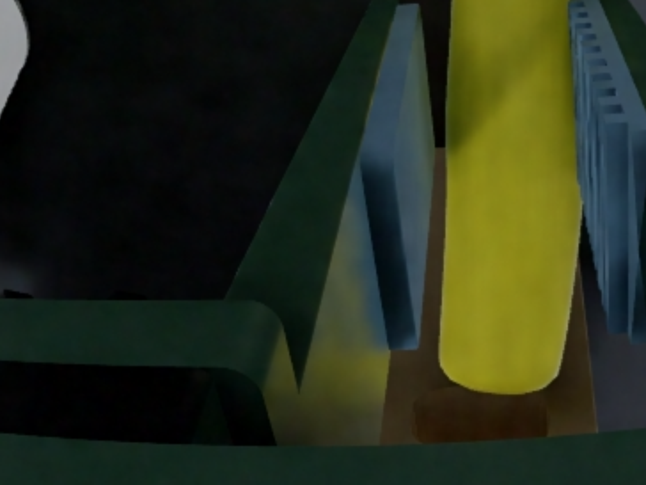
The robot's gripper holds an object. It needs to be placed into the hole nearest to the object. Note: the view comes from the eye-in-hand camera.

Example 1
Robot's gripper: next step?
Swing the object's rear end 12 deg towards the camera, pivoting on its leading end. Shift the object 4.4 mm left. Then push it straight in.
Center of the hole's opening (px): (479, 419)
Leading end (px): (504, 386)
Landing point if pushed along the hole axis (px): (505, 416)
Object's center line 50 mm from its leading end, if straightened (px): (498, 145)
